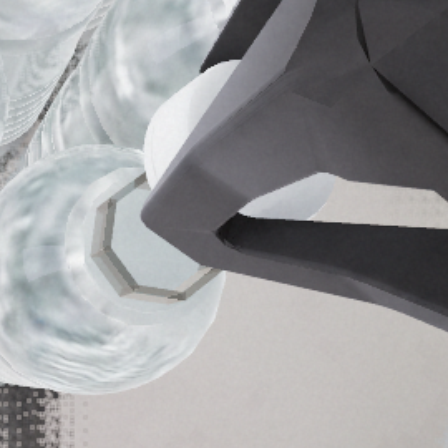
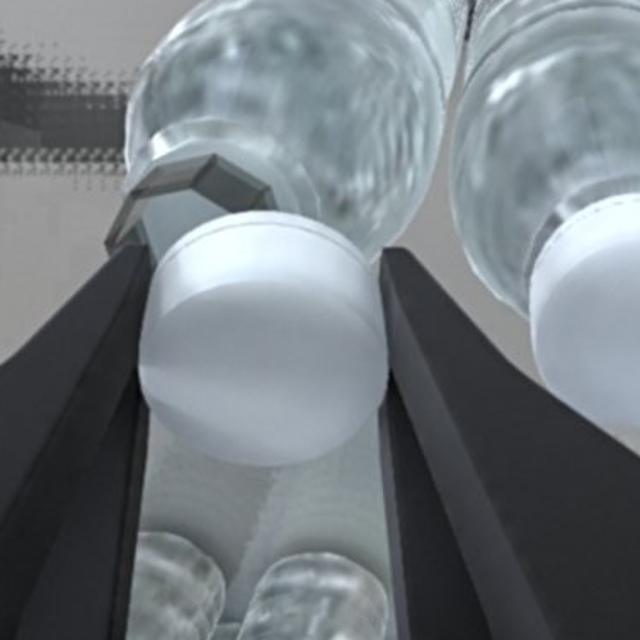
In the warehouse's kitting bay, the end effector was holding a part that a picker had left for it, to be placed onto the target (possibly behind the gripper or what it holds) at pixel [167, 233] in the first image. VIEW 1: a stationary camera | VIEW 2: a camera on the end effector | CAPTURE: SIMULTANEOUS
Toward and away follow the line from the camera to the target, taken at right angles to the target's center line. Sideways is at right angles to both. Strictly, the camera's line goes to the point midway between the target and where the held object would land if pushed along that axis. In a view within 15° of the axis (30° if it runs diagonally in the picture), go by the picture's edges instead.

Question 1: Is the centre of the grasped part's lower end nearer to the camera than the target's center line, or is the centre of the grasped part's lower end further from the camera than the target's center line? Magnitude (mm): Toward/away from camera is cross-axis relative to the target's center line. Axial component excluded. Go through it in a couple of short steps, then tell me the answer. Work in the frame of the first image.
The first image: leading end at [217, 168], target at [167, 233]
The second image: leading end at [265, 308], target at [186, 260]
Let g be the gap along the axis, d the offset away from the first image's camera, and s the offset downward in the first image
s ≈ -5.4 mm
In the first image it looks 12.4 mm out along the axis: 0.31 g + 0.95 d + 0.05 s = 12.4
In the second image it looks -1.1 mm out along the axis: 0.51 g + 0.01 d + 0.86 s = -1.1
Solving: g = 6.7 mm, d = 11.1 mm
So: further, 11.1 mm

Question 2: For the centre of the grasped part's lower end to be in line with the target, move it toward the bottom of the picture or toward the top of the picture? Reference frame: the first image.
down

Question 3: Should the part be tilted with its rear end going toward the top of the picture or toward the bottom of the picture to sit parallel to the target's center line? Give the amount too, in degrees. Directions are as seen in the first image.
down, 1°

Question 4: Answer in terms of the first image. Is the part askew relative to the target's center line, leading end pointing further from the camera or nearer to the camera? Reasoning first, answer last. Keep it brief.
If it were straight, the part would be seen about 23° from end-on
It's seen about 38° from end-on
Its rear end leans 38 - 23 = 15° further from the camera, so its leading end points nearer to the camera
So: nearer
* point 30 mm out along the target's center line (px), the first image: [226, 204]
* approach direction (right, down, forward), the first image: [-0.18, 0.21, 0.96]
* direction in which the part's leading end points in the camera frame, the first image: [-0.39, 0.32, 0.86]
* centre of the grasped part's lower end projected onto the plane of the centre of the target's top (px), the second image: [277, 284]
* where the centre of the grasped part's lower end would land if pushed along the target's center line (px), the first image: [204, 176]

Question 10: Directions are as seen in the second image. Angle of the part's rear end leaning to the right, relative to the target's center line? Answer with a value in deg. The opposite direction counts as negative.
13

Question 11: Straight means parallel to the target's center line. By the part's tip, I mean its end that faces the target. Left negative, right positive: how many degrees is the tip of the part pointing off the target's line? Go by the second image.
-13°

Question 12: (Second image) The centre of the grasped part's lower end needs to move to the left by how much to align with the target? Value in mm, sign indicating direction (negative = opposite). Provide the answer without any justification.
12.2
